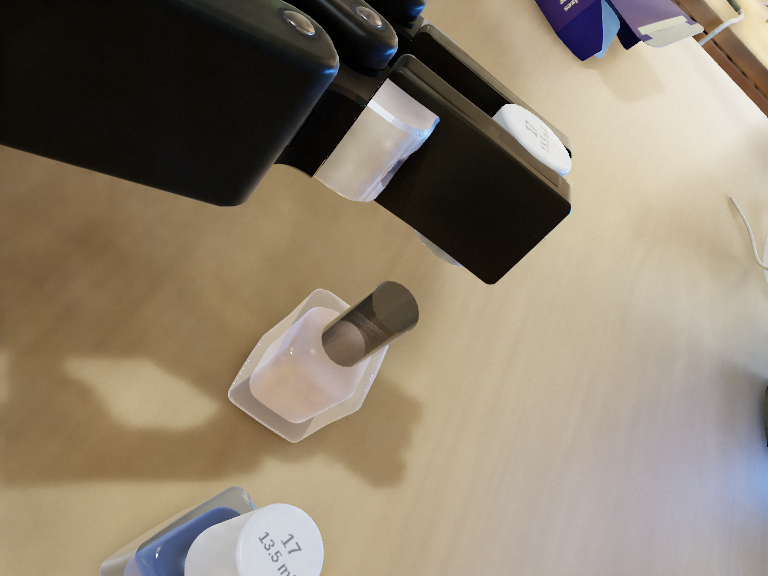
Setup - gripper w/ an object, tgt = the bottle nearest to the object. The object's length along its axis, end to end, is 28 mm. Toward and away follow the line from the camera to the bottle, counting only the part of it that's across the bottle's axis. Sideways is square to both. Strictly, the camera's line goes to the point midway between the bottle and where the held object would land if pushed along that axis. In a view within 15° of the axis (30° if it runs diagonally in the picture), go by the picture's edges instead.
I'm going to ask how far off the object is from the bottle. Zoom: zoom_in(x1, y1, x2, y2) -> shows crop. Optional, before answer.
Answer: zoom_in(250, 50, 600, 400)
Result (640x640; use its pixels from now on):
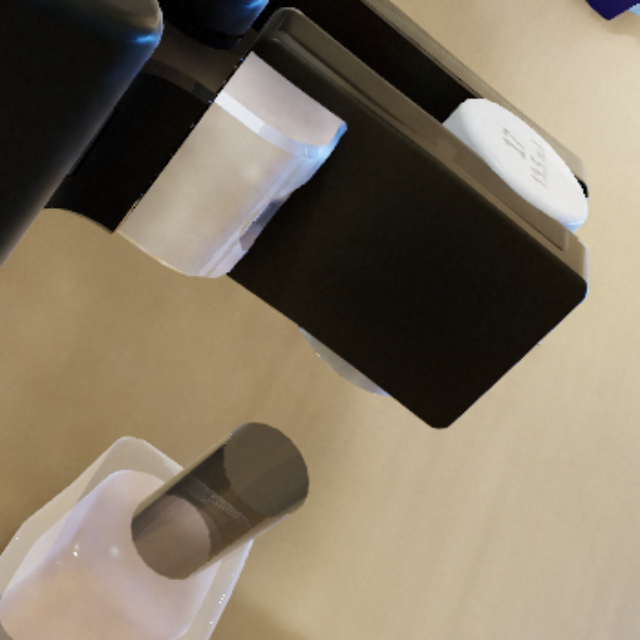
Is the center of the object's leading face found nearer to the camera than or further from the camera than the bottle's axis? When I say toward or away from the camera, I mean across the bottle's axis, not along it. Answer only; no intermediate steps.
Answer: Nearer
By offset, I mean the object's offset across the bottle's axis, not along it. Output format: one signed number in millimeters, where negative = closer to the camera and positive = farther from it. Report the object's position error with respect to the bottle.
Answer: -2.3
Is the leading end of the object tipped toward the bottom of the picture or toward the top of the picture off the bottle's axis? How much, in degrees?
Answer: 6.8° down
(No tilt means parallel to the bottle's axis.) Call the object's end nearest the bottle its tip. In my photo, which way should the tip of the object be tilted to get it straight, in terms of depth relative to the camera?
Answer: Away from the camera
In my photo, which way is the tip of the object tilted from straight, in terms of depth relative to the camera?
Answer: Toward the camera
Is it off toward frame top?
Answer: Yes
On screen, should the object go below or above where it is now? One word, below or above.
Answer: below
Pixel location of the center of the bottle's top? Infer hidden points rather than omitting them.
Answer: (267, 468)
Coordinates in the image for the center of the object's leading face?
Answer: (350, 334)
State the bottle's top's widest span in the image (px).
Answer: 104
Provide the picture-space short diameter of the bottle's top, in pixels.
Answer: 77
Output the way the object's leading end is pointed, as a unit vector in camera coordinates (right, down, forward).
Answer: [-0.58, 0.58, 0.57]
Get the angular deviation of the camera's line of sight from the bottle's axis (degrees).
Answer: 41.9
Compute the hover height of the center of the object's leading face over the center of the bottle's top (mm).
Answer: 26.7
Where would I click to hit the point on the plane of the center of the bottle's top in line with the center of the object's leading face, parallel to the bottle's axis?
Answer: (224, 432)
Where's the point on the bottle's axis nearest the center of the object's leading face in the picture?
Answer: (398, 377)
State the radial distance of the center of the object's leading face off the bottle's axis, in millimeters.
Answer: 7.2
